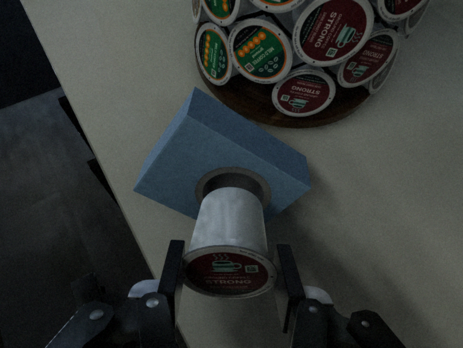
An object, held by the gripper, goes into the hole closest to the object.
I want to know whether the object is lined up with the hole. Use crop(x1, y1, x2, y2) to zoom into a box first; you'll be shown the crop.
crop(110, 120, 300, 310)
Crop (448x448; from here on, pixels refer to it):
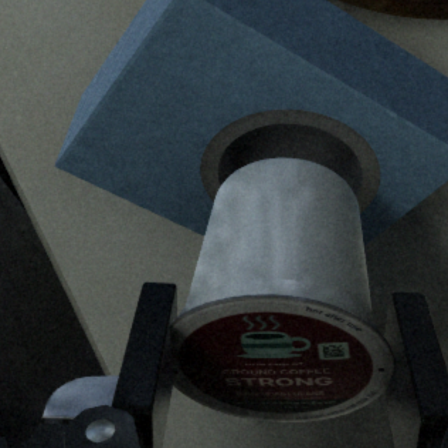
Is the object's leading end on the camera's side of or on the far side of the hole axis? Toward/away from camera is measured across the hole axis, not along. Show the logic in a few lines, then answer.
Leading end at (286, 205), hole at (289, 177)
Gap along the axis ≈ 15.7 mm
Pushed straight in, it lands at (290, 160)
Its miss has a component of 16.6 px towards the camera
Scale that way ≈ 2.57 px/mm
Offset = 16.6 / 2.57 = 6.5 mm
Final answer: Camera's side
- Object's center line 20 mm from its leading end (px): (281, 270)
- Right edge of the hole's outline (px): (362, 182)
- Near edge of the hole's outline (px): (293, 123)
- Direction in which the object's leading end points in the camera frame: [0.06, -0.69, 0.72]
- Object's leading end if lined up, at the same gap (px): (286, 221)
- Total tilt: 1 degree
